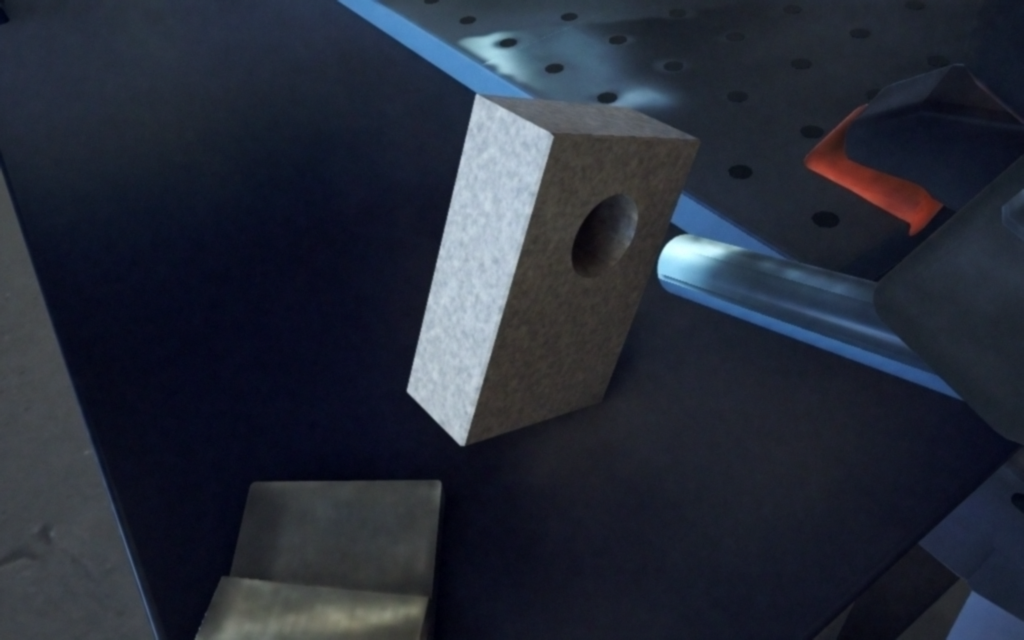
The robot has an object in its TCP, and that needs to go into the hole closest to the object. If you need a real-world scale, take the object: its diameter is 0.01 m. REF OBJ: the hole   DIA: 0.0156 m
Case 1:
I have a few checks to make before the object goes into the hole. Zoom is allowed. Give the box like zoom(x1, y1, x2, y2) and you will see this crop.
zoom(550, 110, 910, 470)
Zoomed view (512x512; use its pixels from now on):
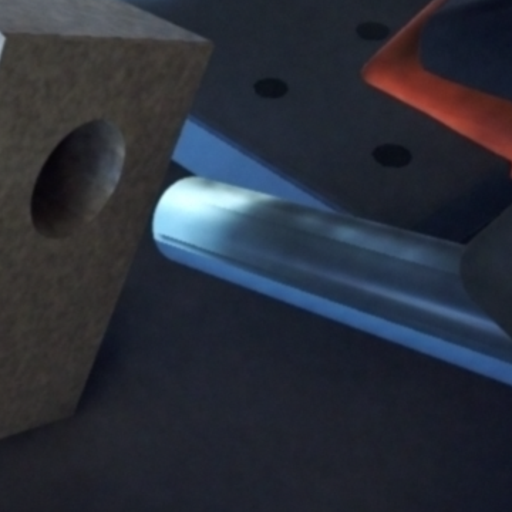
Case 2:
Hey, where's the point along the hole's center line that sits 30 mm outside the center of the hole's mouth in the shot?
x=286, y=307
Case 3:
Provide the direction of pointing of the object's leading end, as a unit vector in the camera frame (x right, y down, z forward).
[-0.47, -0.27, 0.84]
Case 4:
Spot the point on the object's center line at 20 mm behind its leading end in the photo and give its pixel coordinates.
x=316, y=259
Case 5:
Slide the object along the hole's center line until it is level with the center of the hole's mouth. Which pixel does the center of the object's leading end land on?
x=110, y=174
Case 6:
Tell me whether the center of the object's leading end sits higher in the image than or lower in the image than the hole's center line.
higher
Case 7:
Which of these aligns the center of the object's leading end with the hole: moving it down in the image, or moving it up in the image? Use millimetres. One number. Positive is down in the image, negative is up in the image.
3
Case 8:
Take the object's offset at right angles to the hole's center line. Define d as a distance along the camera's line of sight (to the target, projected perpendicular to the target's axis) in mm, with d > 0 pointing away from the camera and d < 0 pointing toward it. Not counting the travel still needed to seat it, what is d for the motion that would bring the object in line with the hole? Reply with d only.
-5
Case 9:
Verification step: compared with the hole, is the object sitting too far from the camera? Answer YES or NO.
YES
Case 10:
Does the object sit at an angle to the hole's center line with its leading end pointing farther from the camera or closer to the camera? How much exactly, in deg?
20° farther
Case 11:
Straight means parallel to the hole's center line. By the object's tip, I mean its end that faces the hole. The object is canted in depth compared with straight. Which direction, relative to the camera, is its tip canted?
Away from the camera
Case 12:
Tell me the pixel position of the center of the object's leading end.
x=185, y=218
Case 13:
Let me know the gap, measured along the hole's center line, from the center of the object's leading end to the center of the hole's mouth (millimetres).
12
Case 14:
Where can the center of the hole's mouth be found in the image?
x=78, y=180
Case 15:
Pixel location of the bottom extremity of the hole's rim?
x=44, y=237
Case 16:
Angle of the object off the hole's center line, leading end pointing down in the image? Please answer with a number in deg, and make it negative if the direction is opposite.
9
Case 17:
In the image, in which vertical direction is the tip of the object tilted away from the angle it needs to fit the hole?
Down
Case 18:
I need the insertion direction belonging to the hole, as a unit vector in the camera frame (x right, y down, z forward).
[-0.63, -0.50, 0.59]
